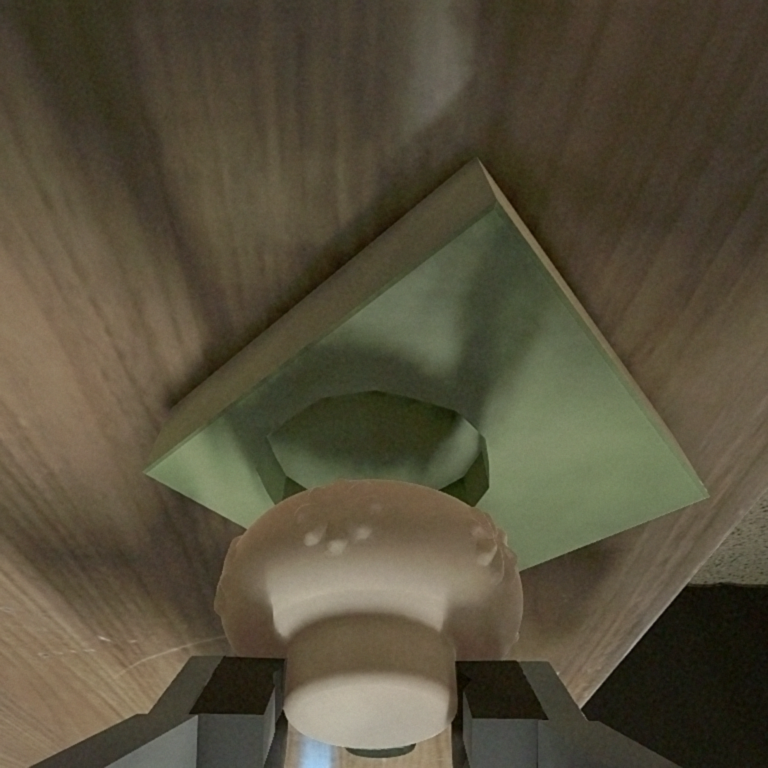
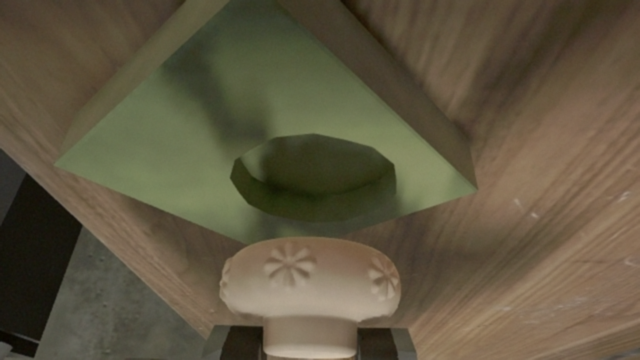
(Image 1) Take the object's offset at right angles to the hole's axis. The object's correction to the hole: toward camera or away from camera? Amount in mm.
Away from camera, 5.2 mm.
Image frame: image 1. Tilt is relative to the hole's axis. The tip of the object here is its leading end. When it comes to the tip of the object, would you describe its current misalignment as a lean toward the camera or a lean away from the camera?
Away
